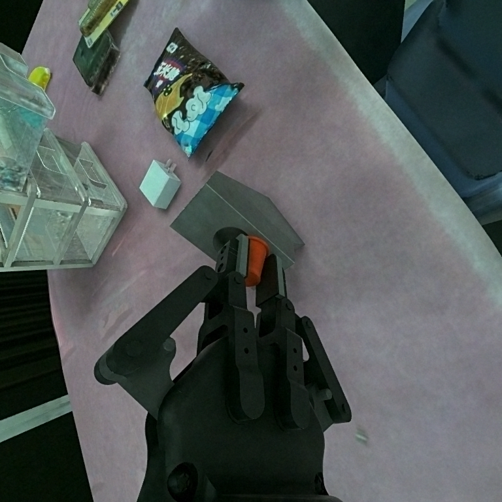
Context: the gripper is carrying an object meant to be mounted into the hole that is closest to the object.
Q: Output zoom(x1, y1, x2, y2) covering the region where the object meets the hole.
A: zoom(200, 180, 330, 310)
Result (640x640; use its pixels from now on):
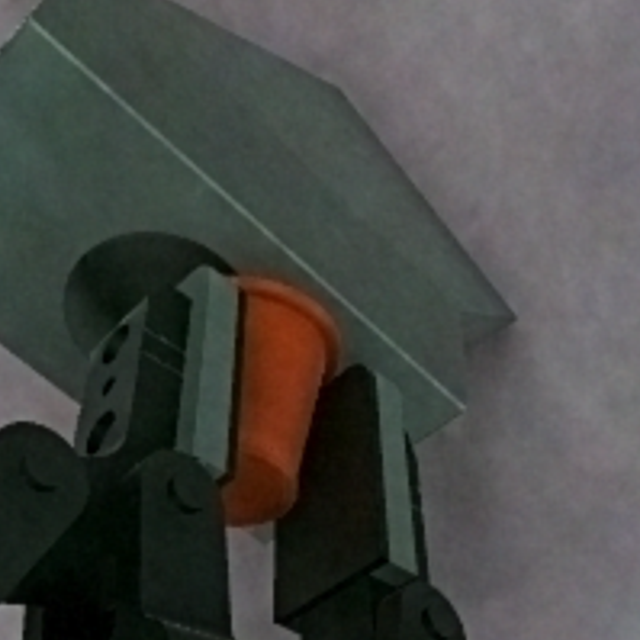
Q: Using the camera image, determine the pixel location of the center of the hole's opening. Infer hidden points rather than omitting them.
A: (159, 317)
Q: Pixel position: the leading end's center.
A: (246, 340)
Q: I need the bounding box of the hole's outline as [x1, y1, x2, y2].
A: [62, 231, 256, 395]
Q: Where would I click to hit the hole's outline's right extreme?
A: (254, 343)
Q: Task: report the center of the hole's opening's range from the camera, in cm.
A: 18.8 cm
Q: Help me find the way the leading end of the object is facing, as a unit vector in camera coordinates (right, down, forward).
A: [0.11, -0.76, 0.64]
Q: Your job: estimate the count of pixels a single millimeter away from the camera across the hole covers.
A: 4.8
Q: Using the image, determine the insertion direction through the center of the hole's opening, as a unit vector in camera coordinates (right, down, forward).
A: [0.12, -0.58, 0.80]
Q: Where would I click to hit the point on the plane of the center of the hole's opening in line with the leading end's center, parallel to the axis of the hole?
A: (249, 321)
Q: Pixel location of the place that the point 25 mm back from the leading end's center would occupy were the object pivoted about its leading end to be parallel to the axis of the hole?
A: (225, 440)
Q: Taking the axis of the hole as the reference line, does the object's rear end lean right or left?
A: right
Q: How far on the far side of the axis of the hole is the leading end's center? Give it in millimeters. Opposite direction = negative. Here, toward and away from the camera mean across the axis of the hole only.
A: -3.9
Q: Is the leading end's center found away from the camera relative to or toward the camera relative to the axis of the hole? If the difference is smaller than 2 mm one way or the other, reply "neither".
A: toward
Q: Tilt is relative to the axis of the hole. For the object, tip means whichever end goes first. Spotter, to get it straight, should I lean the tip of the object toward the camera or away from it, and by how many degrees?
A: Away from the camera, 13°
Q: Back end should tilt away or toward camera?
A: toward
